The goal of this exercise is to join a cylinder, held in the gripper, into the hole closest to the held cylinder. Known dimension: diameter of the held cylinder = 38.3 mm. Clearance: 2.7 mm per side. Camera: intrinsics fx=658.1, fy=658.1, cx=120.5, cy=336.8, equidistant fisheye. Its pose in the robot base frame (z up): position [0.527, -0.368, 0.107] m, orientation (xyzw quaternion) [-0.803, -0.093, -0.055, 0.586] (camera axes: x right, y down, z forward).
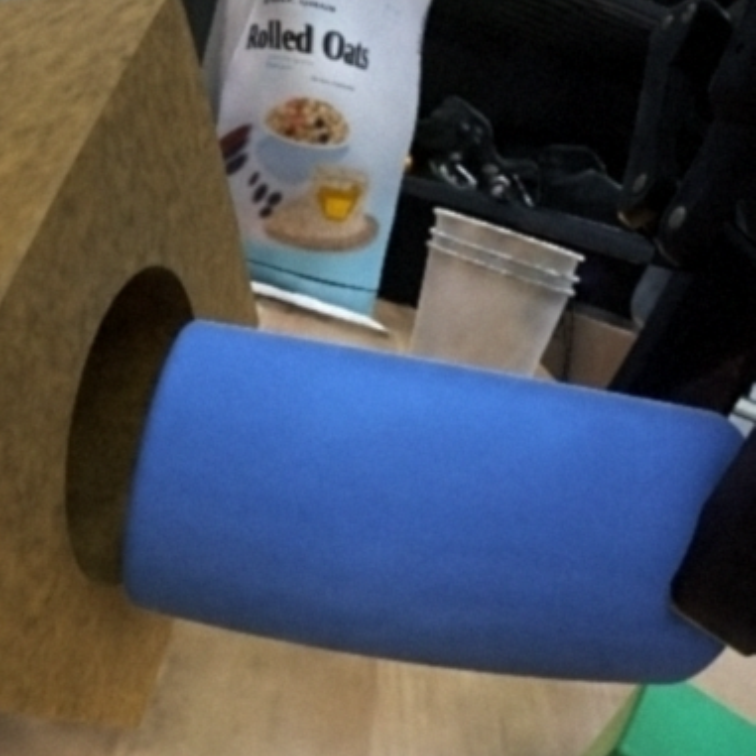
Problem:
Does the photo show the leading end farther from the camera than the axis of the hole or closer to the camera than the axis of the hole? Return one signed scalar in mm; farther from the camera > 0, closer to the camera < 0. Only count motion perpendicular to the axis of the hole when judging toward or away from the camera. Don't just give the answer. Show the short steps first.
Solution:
Leading end at [165, 463], hole at [145, 429]
Gap along the axis ≈ 3.8 mm
Pushed straight in, it lands at [139, 458]
Its miss has a component of 1.1 px closer to the camera
Scale that way ≈ 2.68 px/mm
Offset = 1.1 / 2.68 = 0.4 mm
=> -0.4
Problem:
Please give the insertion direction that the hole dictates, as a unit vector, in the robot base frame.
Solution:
[-0.92, 0.35, -0.20]
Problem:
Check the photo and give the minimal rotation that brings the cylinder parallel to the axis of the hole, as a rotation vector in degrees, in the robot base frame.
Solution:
[0, -5, -7]
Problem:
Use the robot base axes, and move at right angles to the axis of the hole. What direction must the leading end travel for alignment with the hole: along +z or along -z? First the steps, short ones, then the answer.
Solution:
Move down in the image ≈ -4.0 mm, along [0.03, -0.45, -0.89]
Move farther from the camera ≈ 0.4 mm, along [0.40, 0.82, -0.40]
z: -4.0 × -0.89 + 0.4 × -0.4 = 3.4 mm
=> +z
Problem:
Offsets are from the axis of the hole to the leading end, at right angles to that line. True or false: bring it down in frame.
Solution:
False
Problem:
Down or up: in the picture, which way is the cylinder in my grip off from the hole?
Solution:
down
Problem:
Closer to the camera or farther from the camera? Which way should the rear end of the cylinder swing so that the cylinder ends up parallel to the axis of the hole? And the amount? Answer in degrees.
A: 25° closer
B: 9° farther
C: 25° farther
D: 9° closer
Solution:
D
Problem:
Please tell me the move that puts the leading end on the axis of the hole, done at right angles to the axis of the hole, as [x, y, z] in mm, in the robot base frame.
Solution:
[0.0, 2.1, 3.4]
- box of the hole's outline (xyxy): [64, 265, 198, 588]
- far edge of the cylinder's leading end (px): [186, 464]
